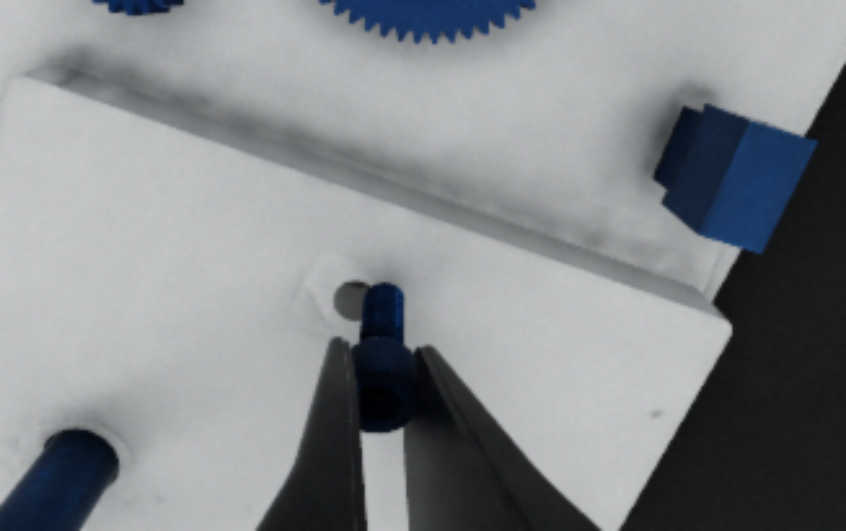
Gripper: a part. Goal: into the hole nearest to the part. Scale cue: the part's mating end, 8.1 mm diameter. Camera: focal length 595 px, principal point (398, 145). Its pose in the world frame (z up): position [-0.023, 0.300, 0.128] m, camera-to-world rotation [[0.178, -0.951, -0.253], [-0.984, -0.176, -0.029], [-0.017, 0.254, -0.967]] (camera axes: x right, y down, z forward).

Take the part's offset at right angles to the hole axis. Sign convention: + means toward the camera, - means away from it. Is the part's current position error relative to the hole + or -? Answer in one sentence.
The error is +.

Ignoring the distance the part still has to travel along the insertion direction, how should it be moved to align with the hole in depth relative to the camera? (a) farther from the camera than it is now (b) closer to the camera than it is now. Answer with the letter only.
a

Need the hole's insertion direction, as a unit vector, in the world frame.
[0.00, 0.00, -1.00]

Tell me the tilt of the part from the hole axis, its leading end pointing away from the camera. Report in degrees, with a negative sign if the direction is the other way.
-4

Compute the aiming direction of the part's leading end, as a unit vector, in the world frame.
[0.08, 0.02, -1.00]

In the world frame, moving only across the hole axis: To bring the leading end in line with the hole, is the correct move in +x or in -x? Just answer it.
-x

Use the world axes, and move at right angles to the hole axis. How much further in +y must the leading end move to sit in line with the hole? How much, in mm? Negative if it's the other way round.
5.6

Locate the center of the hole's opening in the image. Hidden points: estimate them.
(355, 301)

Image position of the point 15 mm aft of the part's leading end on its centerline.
(381, 347)

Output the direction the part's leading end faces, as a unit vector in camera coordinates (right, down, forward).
[0.01, -0.33, 0.94]

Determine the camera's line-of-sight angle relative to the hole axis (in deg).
30

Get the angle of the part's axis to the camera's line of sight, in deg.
34

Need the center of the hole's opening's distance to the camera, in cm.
12.5 cm

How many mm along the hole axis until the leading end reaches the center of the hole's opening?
1.7 mm

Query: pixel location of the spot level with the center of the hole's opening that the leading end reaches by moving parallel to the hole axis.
(384, 294)
